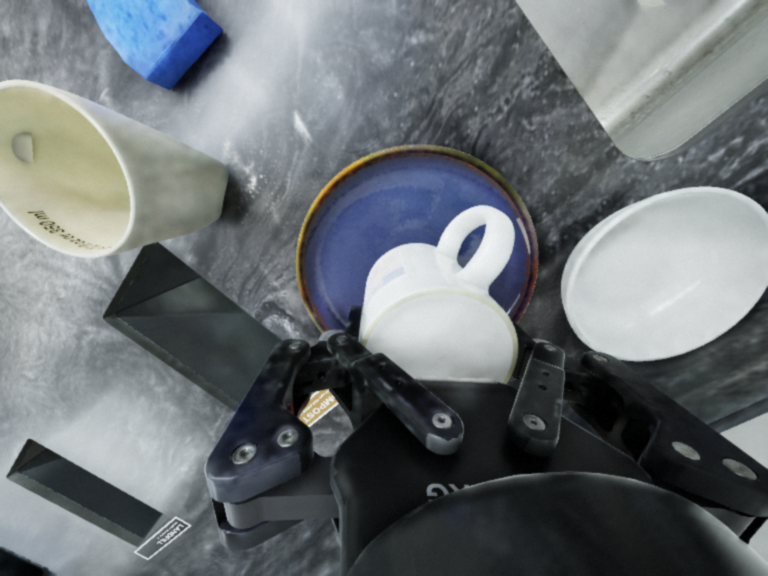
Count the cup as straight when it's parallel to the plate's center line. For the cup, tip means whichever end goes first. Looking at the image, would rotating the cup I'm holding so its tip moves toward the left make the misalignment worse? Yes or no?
Yes
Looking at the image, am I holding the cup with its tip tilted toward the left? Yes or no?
Yes
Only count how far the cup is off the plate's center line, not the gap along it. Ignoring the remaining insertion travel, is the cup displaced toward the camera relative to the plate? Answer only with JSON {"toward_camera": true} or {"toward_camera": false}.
{"toward_camera": false}
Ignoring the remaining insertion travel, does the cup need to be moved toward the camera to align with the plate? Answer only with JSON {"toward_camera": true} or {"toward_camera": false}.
{"toward_camera": true}
